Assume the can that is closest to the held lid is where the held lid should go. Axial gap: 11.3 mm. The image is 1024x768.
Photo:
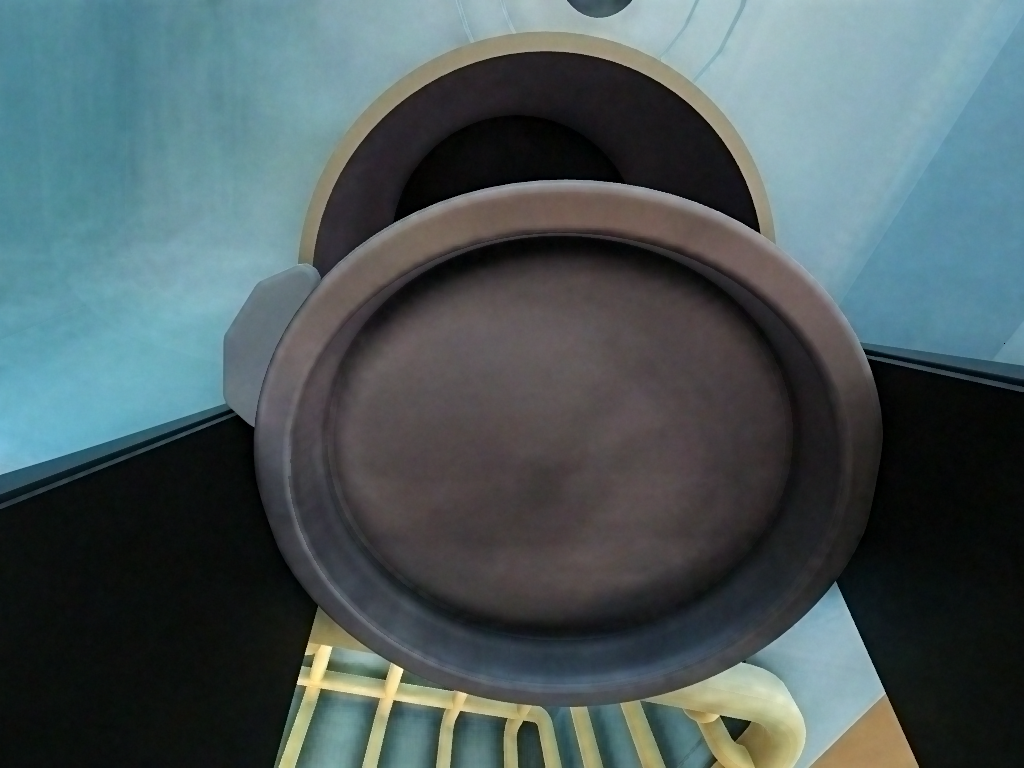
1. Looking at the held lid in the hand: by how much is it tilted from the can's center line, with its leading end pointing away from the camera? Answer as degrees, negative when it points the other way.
+3
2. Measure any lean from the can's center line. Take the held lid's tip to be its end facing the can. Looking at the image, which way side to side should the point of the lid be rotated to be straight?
Left
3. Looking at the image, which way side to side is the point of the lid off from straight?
Right
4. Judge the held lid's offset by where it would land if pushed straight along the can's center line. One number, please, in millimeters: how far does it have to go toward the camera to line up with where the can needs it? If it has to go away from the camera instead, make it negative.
+15.7 mm
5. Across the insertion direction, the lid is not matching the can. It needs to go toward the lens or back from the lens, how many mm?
Toward the lens, 15.7 mm.
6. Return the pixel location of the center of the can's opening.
(540, 318)
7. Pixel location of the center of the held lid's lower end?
(553, 468)
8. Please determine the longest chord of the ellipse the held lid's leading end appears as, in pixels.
472 px
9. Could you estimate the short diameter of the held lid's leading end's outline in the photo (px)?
403 px
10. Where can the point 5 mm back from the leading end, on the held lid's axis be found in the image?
(554, 493)
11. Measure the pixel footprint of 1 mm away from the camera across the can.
7.2
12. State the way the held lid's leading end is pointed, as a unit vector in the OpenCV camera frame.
[0.05, -0.39, 0.92]
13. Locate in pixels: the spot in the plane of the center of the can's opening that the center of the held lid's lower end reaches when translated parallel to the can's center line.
(543, 424)
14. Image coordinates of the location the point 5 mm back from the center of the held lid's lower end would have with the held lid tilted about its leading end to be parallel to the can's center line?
(558, 494)
